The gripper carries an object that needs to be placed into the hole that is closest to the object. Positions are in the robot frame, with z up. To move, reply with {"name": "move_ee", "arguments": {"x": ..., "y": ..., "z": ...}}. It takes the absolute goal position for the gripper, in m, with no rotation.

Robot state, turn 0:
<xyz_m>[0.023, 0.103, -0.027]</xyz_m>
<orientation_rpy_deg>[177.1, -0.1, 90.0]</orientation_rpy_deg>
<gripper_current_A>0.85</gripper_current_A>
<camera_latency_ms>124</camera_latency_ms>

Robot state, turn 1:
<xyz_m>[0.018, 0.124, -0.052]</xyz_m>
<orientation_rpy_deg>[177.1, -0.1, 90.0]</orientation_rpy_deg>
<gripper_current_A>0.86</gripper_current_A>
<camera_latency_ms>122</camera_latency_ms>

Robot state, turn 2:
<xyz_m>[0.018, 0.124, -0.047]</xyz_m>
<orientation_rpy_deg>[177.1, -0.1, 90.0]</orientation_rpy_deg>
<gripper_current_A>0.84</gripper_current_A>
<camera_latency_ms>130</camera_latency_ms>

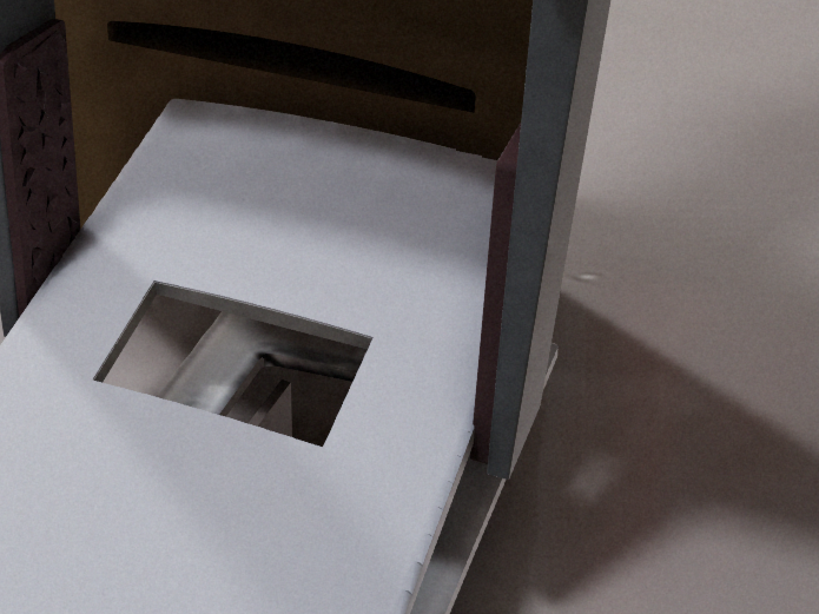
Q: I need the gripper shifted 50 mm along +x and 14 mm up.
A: {"name": "move_ee", "arguments": {"x": 0.068, "y": 0.124, "z": -0.033}}
